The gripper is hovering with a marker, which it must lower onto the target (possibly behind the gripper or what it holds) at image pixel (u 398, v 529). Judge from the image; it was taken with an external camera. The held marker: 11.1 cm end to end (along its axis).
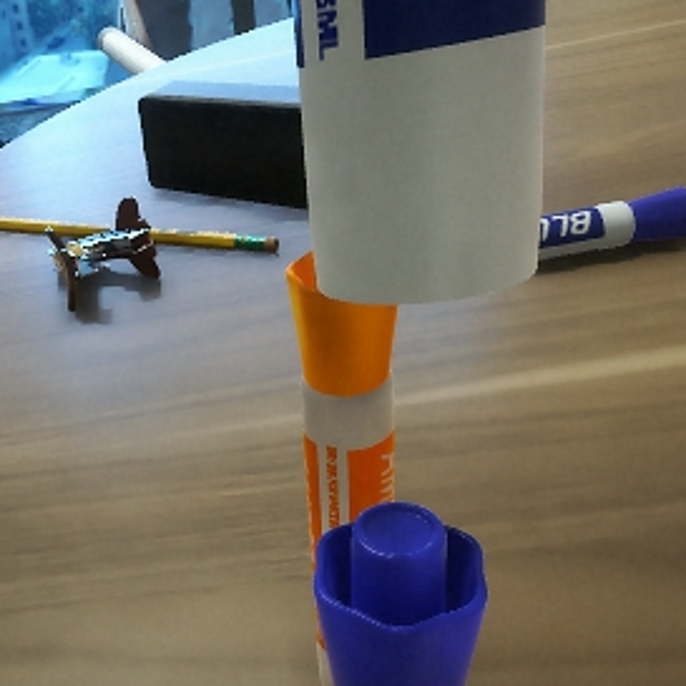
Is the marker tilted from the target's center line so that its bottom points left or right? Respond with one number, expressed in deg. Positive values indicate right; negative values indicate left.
3
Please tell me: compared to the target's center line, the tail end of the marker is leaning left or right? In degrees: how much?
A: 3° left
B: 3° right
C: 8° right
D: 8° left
A
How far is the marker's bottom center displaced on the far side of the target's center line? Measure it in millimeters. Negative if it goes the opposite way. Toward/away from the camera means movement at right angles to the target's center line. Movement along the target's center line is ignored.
-5.7
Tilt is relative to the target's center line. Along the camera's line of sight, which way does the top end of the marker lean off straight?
Away from the camera
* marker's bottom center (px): [422, 276]
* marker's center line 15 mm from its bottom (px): [416, 83]
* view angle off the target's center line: 47°
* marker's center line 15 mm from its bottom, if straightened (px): [427, 91]
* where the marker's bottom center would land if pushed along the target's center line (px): [414, 567]
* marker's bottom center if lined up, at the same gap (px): [401, 245]
